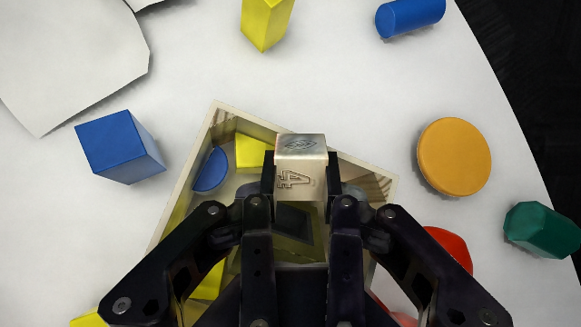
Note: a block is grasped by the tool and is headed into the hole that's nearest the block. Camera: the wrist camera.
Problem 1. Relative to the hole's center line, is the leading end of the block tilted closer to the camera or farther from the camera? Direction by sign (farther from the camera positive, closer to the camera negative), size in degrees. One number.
15
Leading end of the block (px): (299, 186)
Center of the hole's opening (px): (284, 218)
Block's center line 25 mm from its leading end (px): (300, 151)
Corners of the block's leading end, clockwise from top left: (277, 173), (321, 173), (325, 202), (274, 201)
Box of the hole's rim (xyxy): [258, 198, 308, 241]
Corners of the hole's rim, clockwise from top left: (263, 198), (306, 213), (308, 241), (258, 224)
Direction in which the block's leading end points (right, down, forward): [0.00, 0.85, 0.52]
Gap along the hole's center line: 25.6 mm
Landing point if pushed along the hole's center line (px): (284, 219)
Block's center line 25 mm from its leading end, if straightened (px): (315, 151)
